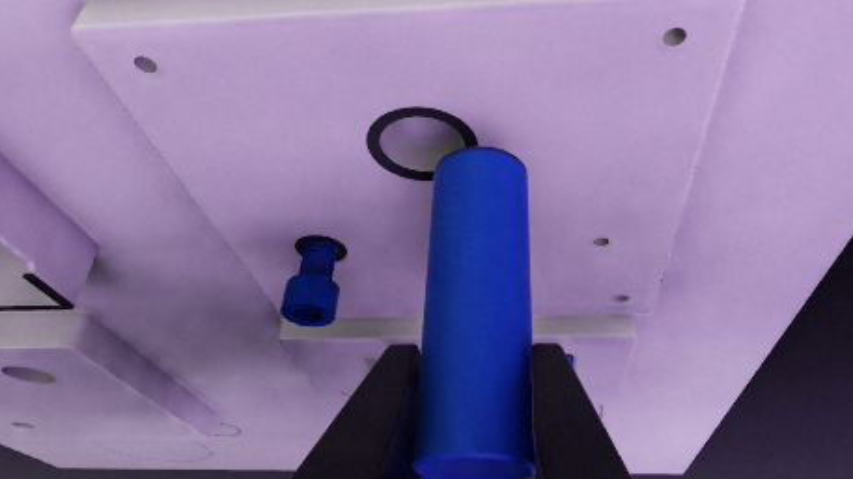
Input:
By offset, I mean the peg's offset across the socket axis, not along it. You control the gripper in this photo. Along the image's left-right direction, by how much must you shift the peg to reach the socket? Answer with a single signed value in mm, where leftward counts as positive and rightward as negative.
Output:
+11 mm
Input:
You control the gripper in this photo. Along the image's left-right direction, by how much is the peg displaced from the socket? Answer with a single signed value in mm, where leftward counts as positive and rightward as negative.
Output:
-11 mm
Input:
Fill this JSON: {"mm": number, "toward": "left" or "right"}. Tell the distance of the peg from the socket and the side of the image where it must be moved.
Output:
{"mm": 11, "toward": "left"}
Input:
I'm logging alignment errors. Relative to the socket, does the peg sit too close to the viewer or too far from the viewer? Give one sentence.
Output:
It sits too close to the viewer.
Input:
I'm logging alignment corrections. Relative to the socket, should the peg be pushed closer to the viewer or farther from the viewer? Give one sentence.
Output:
It should be pushed farther from the viewer.
